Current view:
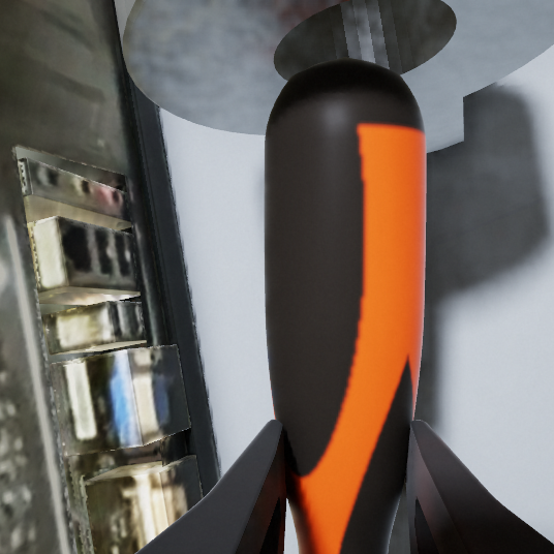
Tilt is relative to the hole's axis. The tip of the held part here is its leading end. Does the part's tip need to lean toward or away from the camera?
It needs to lean away from the camera.
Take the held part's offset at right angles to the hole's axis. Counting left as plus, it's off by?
3.5 mm
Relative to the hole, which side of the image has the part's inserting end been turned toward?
Right
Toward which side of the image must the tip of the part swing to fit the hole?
Left
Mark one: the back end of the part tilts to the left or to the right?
left
